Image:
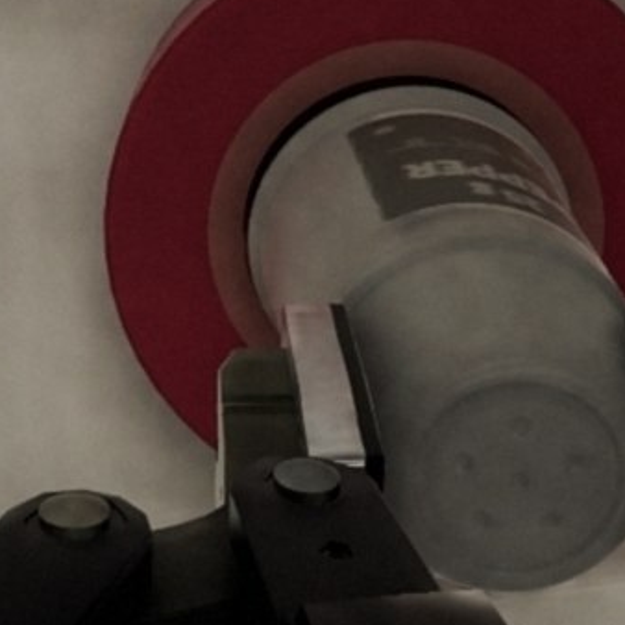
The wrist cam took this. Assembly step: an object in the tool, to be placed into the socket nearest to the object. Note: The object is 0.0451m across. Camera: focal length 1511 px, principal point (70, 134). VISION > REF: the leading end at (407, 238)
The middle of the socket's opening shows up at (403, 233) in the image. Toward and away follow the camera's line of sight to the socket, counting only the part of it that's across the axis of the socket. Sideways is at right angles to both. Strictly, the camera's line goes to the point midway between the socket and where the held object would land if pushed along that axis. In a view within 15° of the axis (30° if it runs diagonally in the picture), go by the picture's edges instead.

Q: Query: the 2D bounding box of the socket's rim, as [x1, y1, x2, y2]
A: [243, 76, 566, 385]

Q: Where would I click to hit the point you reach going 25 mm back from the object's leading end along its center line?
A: (435, 301)

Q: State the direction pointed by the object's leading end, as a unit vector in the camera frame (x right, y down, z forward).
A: [0.07, -0.25, 0.97]

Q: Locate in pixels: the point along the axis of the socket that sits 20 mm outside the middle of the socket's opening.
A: (421, 271)

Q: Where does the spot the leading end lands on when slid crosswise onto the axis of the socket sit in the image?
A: (406, 239)

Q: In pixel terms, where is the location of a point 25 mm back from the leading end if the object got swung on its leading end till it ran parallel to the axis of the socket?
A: (431, 288)

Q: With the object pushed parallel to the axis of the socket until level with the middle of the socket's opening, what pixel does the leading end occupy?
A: (404, 232)

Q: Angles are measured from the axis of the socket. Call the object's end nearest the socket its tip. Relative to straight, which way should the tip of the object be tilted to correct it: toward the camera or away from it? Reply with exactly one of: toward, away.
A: away

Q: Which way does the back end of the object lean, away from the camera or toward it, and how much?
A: Away from the camera, 4.3 degrees.
